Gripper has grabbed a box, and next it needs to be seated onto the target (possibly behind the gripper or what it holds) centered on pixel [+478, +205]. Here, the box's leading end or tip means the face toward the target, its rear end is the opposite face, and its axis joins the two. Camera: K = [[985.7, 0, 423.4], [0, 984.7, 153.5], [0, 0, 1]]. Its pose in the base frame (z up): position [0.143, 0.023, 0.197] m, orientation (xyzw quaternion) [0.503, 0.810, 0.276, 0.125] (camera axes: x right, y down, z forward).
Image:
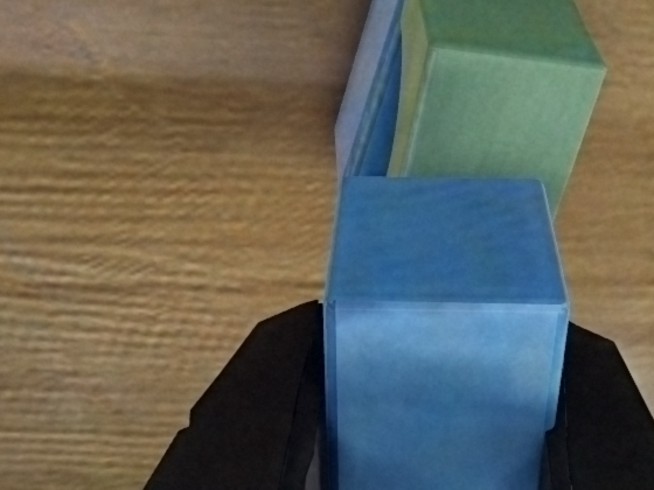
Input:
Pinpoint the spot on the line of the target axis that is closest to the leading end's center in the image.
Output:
x=500, y=315
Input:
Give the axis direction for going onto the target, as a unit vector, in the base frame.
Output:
[0.00, 0.00, -1.00]
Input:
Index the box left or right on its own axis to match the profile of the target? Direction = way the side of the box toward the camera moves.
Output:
Right
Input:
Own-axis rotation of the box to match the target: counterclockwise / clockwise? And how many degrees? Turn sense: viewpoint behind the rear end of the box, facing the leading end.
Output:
Clockwise, 10 degrees
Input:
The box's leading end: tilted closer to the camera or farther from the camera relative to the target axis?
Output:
Farther
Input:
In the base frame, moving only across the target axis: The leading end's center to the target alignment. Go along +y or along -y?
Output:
+y
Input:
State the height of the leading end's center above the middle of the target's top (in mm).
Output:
27.6 mm
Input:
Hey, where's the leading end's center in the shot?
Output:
x=434, y=336
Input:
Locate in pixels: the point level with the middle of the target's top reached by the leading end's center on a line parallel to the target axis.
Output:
x=421, y=225
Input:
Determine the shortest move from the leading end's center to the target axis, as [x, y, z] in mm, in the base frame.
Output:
[-8.1, 7.3, 0.0]
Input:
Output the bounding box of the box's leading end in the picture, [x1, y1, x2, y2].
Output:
[339, 166, 544, 476]
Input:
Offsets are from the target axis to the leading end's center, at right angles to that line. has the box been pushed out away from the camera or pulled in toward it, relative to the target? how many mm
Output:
pushed out away from the camera, 2.4 mm
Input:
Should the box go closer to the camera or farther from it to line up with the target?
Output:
Closer
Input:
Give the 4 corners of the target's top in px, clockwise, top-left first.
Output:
x=430, y=42, x=611, y=68, x=517, y=336, x=365, y=322
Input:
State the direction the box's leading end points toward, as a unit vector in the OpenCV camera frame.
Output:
[0.04, -0.49, 0.87]
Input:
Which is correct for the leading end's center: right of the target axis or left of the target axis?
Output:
Left
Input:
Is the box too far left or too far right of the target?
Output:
left
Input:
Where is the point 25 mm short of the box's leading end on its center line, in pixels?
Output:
x=429, y=457
